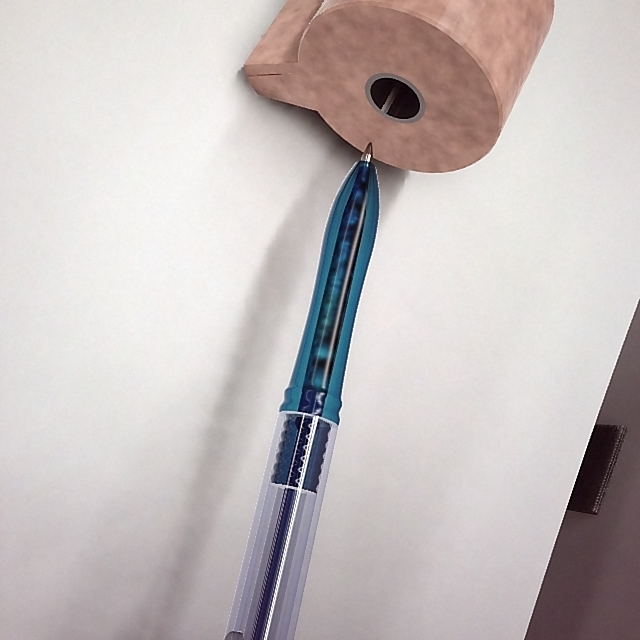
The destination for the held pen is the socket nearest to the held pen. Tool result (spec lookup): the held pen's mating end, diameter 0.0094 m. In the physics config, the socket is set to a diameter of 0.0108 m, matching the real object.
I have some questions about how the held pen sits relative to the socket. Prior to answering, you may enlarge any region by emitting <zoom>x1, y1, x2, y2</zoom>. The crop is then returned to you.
<zoom>210, 20, 510, 320</zoom>
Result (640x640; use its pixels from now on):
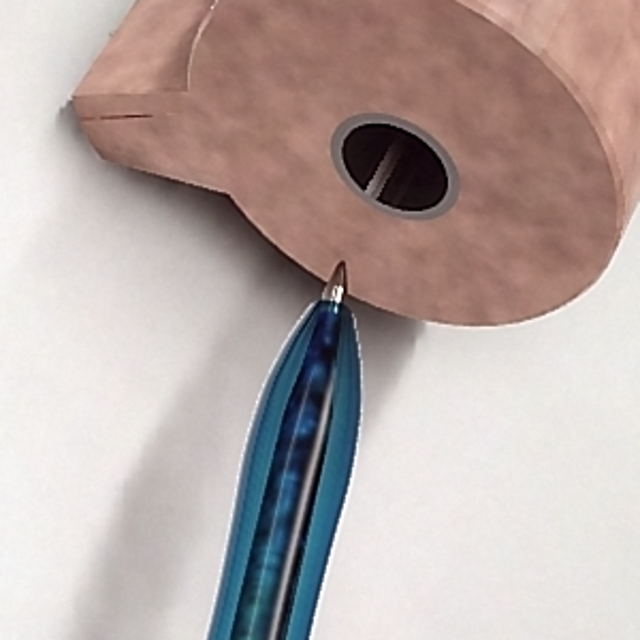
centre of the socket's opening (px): (394, 168)
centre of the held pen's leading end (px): (342, 261)
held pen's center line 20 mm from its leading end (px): (299, 452)
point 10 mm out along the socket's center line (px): (350, 246)
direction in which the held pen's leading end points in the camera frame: [0.21, -0.92, 0.33]
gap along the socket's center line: 12 mm
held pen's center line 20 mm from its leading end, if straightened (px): (247, 431)
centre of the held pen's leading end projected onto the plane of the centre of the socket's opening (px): (393, 170)
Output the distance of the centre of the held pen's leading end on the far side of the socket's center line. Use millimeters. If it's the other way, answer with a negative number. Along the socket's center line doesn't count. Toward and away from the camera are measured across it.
0
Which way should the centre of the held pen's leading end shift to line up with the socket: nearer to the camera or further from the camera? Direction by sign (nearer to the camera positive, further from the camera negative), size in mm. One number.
0
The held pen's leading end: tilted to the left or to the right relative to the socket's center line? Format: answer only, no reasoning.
left
